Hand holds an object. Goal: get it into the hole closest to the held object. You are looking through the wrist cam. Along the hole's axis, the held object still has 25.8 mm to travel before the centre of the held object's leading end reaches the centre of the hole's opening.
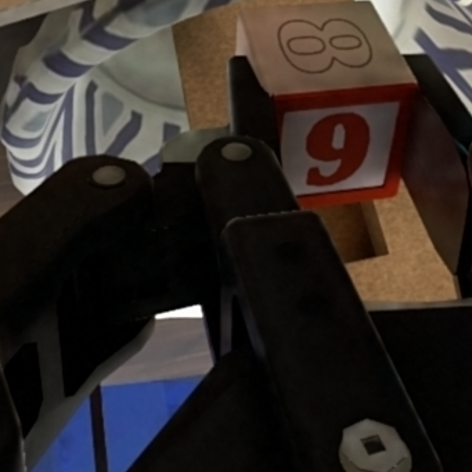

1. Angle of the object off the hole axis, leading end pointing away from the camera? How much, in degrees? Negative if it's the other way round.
-19

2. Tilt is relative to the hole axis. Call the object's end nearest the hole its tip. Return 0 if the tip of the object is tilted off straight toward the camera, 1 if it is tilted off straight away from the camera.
0

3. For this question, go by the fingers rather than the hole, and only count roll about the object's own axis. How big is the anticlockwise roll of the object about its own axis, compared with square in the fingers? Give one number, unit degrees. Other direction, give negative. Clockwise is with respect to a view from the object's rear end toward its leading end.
+8
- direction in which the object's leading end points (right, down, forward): [-0.04, 0.81, 0.58]
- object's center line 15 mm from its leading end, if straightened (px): (311, 118)
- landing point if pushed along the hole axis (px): (309, 205)
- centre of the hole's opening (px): (309, 206)
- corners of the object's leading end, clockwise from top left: (231, 115), (354, 103), (398, 197), (258, 214)
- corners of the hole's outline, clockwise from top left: (235, 161), (353, 137), (390, 254), (261, 281)
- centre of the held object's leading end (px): (310, 154)
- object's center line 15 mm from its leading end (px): (317, 100)
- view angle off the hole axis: 24°

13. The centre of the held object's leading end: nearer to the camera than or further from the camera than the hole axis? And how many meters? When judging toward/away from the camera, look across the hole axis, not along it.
0.0002 m further
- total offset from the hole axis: 0.0003 m
